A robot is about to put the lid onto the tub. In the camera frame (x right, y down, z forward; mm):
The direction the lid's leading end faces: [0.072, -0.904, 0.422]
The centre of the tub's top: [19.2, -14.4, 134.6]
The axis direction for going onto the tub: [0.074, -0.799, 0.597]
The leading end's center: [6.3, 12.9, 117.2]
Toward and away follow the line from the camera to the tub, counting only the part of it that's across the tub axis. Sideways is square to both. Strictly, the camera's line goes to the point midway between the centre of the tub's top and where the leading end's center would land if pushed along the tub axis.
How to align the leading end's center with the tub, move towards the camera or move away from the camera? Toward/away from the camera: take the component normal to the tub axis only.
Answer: towards
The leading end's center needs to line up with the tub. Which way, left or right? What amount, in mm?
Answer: right, 10.6 mm
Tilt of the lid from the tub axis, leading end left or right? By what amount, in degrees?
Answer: right, 1 degree
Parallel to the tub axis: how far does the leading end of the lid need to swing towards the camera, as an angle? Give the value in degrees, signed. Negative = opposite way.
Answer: -12
